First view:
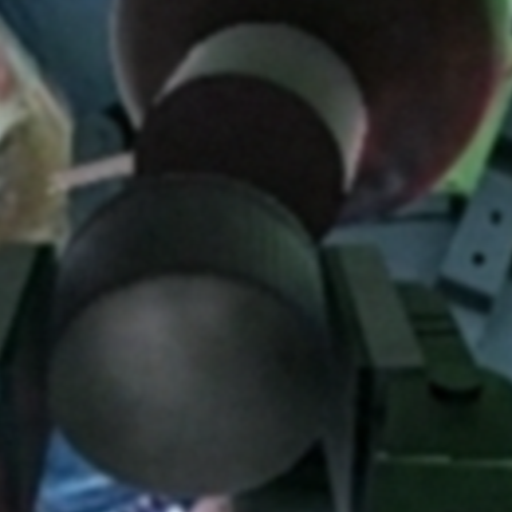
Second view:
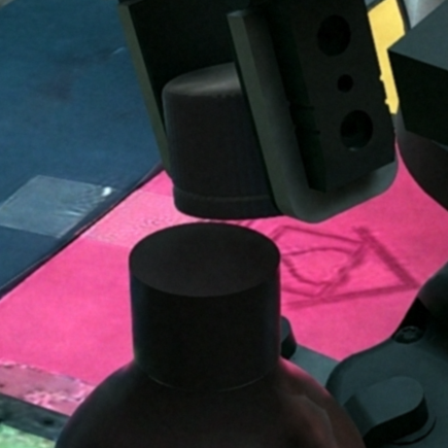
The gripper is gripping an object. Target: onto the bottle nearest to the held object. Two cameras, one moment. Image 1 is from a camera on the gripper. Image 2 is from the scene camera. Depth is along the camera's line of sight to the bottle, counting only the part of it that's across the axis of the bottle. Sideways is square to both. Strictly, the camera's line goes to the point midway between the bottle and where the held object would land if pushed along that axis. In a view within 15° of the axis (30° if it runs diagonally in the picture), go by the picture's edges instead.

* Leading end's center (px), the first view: (189, 287)
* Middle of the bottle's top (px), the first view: (237, 175)
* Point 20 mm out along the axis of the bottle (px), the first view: (199, 247)
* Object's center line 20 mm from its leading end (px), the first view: (188, 381)
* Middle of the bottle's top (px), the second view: (204, 256)
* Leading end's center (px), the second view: (265, 197)
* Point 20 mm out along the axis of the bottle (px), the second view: (200, 158)
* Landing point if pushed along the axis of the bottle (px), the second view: (266, 248)
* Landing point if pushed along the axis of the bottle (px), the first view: (209, 248)
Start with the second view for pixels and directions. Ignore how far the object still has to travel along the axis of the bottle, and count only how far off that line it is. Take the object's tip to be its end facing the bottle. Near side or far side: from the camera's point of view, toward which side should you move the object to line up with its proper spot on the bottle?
Near side
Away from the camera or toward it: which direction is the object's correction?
Toward the camera.
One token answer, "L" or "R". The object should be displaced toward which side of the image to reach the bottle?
L
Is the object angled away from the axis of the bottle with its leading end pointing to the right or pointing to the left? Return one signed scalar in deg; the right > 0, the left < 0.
6
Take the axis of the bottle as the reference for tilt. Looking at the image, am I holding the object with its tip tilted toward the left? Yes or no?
No
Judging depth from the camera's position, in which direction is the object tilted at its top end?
Away from the camera's position
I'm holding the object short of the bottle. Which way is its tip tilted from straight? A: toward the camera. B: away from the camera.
A
